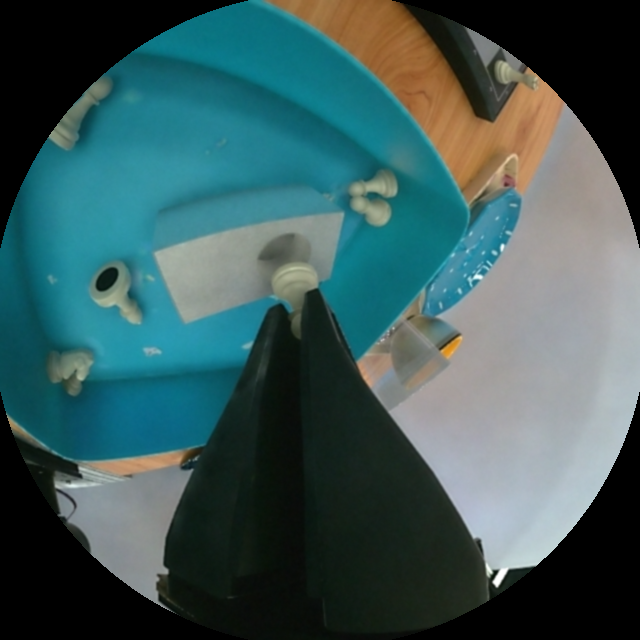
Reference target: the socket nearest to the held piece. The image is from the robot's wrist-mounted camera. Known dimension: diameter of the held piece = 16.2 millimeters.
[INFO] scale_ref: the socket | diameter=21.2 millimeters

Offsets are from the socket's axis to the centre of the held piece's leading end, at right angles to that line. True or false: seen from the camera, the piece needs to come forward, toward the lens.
True
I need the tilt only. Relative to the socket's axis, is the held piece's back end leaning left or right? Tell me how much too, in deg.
Left, 17 deg
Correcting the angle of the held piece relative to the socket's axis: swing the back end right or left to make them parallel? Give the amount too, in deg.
Right, 17 deg
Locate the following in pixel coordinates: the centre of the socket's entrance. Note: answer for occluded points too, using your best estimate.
[285, 258]
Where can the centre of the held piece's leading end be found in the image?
[294, 278]
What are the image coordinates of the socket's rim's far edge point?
[296, 275]
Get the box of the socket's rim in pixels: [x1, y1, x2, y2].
[256, 232, 311, 281]
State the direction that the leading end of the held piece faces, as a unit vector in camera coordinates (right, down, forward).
[-0.22, -0.84, 0.50]
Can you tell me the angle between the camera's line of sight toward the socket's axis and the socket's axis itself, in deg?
43 deg
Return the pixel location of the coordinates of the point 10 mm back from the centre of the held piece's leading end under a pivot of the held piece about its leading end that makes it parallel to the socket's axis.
[306, 296]
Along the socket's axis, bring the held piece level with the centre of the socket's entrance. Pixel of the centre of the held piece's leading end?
[287, 268]
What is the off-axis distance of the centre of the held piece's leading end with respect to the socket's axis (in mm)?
5 mm
